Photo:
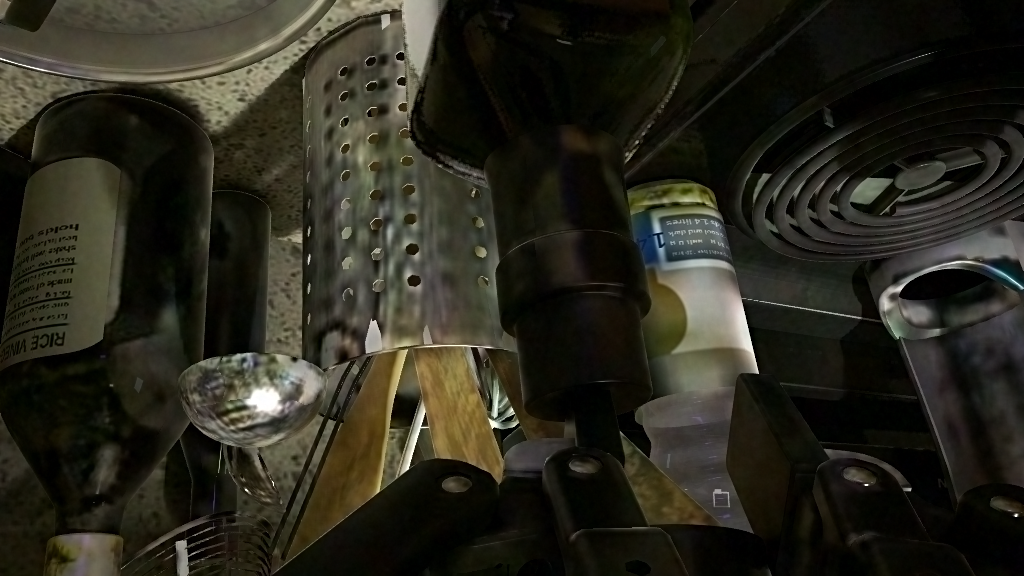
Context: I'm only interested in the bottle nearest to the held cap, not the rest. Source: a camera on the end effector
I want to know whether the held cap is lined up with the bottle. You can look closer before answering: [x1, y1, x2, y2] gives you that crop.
[430, 126, 880, 576]
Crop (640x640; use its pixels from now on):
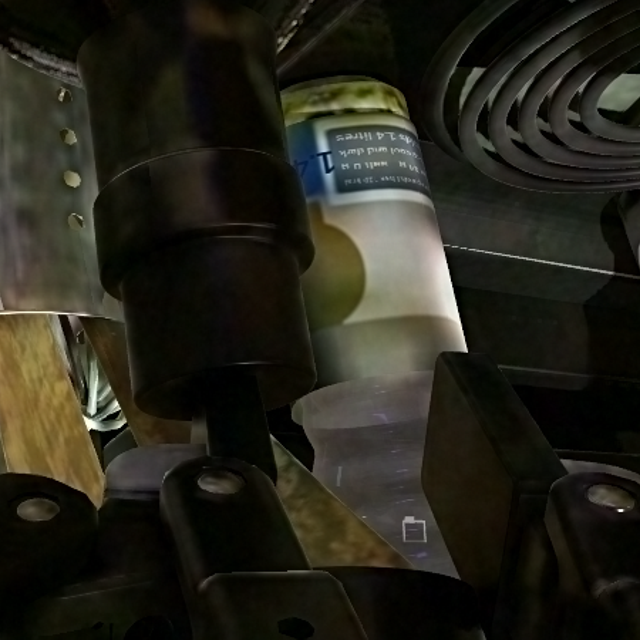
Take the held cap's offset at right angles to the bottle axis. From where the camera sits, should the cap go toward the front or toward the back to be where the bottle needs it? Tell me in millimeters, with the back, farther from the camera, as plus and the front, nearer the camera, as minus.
-2.5 mm
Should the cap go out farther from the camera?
No
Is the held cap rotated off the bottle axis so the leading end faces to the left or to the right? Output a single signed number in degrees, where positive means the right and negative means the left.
8
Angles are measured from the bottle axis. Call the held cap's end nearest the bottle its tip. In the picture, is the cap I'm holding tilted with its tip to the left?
No
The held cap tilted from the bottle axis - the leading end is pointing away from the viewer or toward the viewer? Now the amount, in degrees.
away, 4 degrees
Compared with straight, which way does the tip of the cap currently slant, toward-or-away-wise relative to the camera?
Away from the camera
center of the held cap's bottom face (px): (354, 590)
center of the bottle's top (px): (225, 395)
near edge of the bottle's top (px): (217, 366)
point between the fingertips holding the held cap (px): (334, 408)
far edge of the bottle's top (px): (232, 419)
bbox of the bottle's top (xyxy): [134, 363, 316, 422]
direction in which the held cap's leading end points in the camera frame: [0.04, -0.89, 0.46]
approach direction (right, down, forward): [-0.10, -0.90, 0.42]
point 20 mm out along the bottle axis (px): (247, 547)
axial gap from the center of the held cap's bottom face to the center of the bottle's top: 26.5 mm
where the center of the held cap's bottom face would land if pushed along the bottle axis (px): (318, 387)
